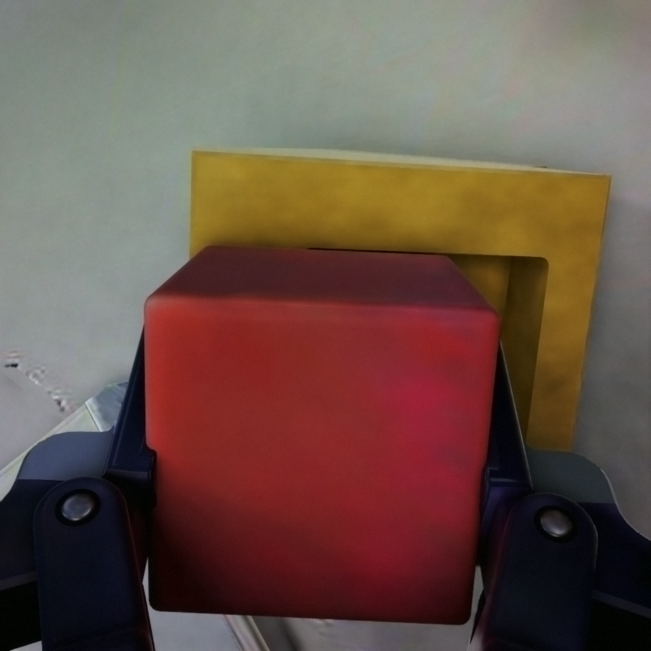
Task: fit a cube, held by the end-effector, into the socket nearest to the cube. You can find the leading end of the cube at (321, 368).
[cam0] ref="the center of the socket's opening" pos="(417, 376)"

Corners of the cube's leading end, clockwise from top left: (203, 243), (451, 254), (432, 483), (202, 473)
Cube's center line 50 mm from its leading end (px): (315, 471)
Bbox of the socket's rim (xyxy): [287, 247, 550, 493]
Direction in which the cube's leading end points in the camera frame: [0.01, -0.25, 0.97]
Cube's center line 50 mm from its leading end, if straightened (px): (374, 469)
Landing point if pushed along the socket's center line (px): (316, 358)

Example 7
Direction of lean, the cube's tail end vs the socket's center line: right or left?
Left

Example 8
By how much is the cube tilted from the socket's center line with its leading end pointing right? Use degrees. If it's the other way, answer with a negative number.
10

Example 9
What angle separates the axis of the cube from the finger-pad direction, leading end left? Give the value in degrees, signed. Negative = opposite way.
-2

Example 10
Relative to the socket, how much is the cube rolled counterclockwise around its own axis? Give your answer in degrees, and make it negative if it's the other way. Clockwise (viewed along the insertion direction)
1

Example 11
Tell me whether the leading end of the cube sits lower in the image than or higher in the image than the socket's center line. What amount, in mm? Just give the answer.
Higher, 5.2 mm

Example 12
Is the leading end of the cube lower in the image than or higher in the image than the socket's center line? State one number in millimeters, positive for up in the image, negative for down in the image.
5.2
